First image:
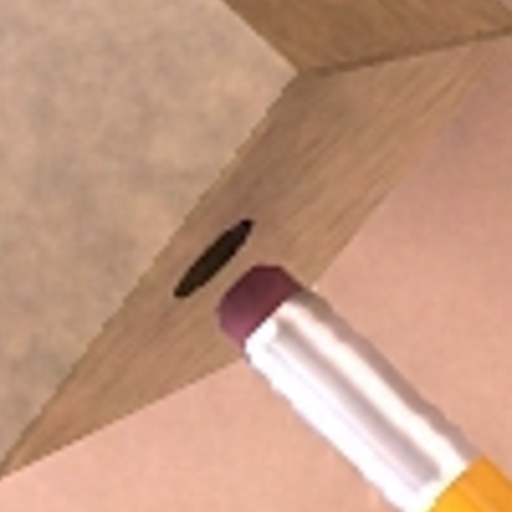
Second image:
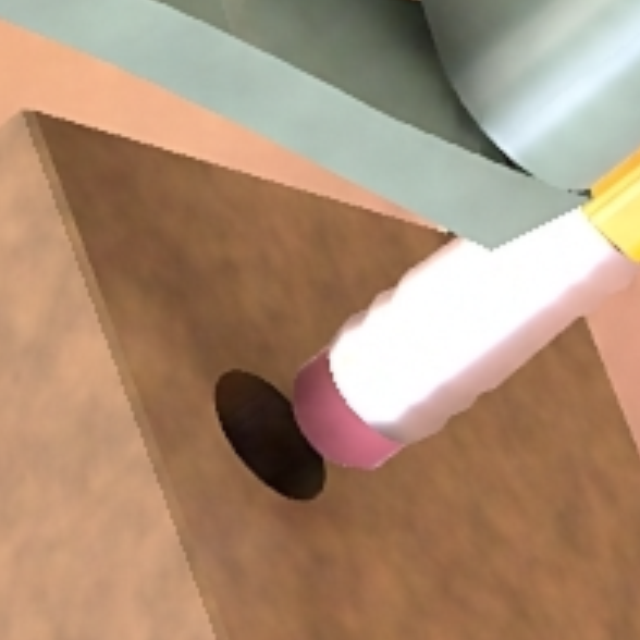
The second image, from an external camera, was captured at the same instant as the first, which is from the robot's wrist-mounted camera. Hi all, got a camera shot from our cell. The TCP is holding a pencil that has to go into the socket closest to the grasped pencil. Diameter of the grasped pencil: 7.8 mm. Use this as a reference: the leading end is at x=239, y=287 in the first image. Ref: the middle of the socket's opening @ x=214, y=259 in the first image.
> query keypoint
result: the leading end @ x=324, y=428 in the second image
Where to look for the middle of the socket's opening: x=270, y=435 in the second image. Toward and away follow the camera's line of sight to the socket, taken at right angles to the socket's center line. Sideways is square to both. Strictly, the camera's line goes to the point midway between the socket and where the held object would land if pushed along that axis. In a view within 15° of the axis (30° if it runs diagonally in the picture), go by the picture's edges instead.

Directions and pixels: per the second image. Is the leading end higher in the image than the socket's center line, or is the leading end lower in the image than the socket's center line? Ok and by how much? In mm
Lower, 1.5 mm
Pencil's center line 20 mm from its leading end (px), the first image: x=428, y=470
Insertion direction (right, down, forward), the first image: [-0.69, -0.70, 0.21]
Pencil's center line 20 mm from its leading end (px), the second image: x=588, y=223
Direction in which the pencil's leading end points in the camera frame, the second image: [-0.69, 0.54, 0.48]
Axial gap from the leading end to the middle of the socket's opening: 2.5 mm
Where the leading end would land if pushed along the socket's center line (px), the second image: x=292, y=453
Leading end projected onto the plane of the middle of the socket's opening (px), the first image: x=216, y=264
